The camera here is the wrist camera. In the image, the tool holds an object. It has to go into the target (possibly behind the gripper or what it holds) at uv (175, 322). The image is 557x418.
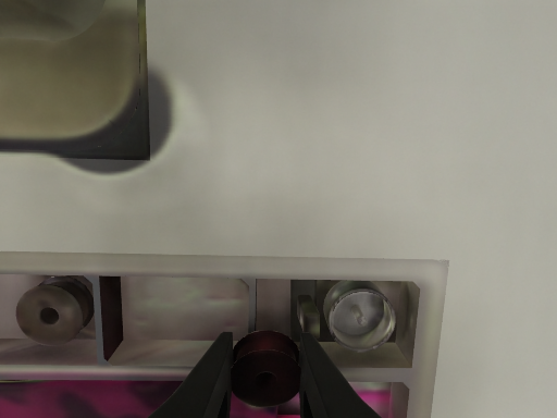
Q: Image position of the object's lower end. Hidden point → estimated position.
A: (265, 357)

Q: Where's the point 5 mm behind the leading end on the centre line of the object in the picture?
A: (265, 370)

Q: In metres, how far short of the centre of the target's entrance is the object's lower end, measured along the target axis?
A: 0.004 m

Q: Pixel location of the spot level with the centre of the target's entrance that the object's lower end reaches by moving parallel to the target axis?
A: (265, 350)

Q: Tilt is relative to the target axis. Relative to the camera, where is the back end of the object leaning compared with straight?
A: Away from the camera

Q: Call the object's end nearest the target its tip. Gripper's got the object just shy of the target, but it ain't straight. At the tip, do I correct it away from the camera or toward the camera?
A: Away

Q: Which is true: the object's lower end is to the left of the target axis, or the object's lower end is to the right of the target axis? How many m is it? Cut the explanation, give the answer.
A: 0.029 m right

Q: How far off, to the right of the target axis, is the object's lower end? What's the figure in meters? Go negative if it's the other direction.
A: 0.029

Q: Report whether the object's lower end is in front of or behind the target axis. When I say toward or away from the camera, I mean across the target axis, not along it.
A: Behind

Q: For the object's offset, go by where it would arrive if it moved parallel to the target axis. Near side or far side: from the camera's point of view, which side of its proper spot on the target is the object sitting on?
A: Far side

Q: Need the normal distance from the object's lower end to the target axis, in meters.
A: 0.029
